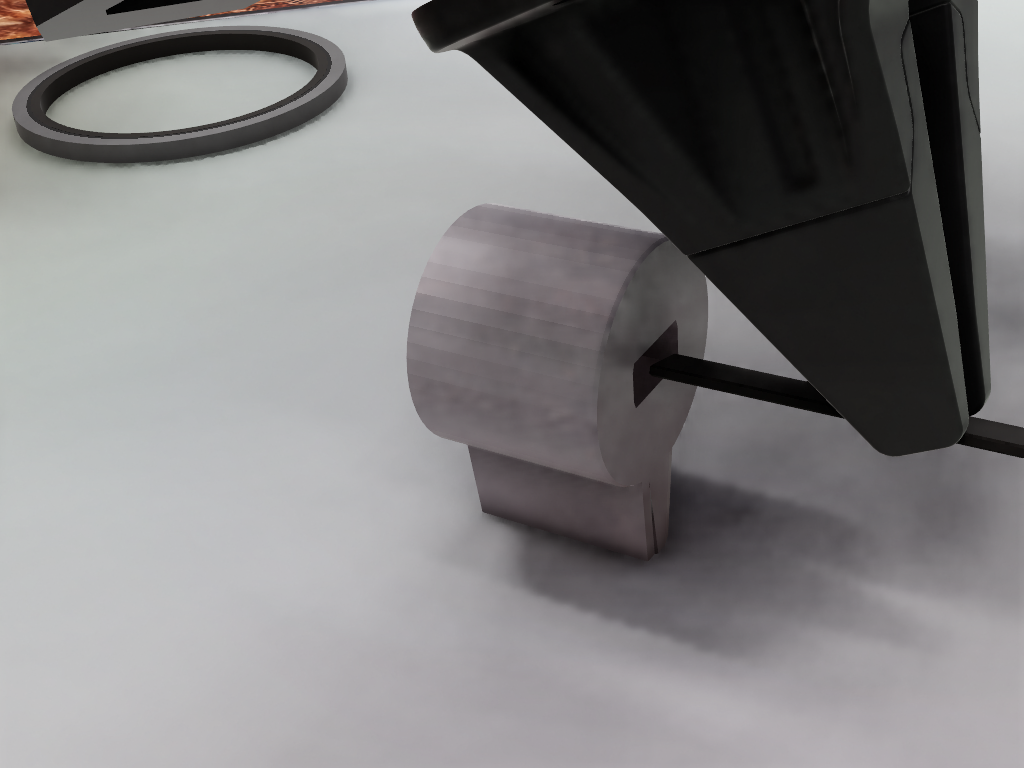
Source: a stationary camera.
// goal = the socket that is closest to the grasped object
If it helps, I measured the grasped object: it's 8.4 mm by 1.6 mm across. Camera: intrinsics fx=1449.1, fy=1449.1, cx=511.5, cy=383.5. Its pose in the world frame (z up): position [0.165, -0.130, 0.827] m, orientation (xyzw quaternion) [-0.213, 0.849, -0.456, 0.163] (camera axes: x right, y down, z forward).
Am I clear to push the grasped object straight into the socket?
Not yet. Twist the grasped object 18 deg counterclockwise, as seen from its back end. Then slide it straight in.

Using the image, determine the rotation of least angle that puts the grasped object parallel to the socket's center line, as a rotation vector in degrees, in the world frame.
[0, 0, -1]

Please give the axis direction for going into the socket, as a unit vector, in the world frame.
[1.00, 0.00, 0.00]

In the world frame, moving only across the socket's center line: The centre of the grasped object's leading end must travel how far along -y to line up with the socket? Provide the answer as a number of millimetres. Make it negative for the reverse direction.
0.1

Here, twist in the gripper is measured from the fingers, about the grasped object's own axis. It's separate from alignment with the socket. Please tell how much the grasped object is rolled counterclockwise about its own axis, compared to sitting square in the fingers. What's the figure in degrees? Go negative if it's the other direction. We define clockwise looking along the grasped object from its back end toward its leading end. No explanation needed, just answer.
-6

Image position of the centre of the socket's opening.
[656, 363]

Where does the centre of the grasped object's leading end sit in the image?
[661, 364]

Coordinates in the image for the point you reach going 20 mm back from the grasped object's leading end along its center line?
[799, 394]

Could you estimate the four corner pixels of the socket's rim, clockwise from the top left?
[677, 318], [678, 361], [634, 410], [632, 365]

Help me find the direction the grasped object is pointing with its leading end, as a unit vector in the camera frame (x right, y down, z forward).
[-0.87, -0.21, 0.45]

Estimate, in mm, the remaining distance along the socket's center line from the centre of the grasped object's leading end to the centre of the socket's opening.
0.8 mm

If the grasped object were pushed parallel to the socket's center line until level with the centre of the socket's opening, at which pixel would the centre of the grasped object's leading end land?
[655, 362]

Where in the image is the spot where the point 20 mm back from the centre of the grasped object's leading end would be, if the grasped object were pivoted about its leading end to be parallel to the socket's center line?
[798, 395]
